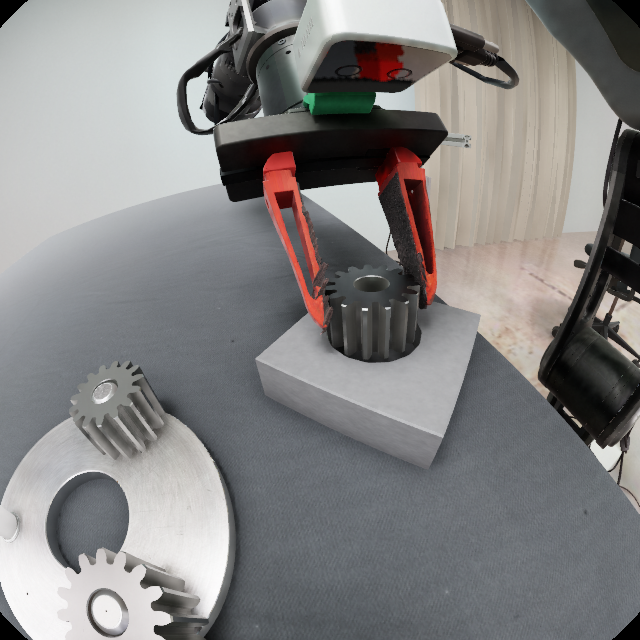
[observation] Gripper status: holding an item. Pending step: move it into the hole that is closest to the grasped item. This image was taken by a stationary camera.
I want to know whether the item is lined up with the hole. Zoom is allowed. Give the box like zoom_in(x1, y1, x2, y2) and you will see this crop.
zoom_in(280, 260, 440, 420)
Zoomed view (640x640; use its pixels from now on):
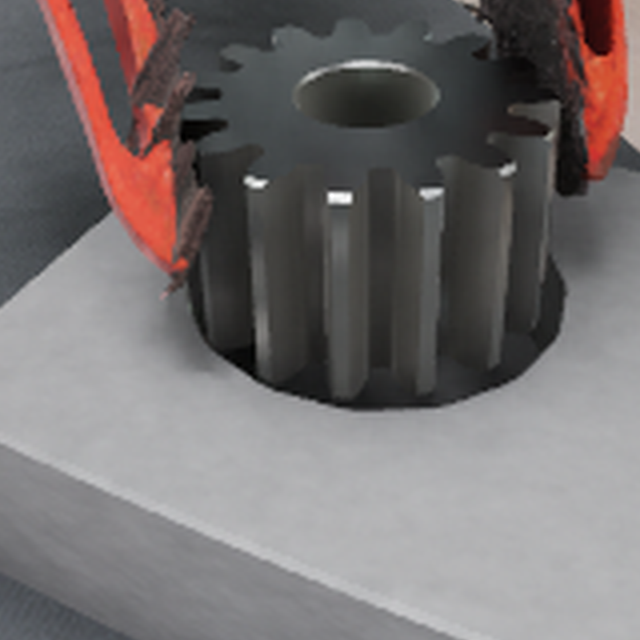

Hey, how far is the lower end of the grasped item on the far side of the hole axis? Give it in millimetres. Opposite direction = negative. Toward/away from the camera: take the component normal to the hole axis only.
-3.3
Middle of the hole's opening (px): [376, 280]
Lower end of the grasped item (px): [367, 283]
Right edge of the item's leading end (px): [543, 286]
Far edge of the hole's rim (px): [380, 177]
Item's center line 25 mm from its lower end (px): [365, 95]
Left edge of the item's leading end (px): [191, 279]
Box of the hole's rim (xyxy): [187, 178, 565, 410]
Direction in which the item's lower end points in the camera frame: [0.10, 0.83, 0.55]
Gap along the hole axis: 1.9 mm
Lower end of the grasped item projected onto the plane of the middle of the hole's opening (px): [366, 296]
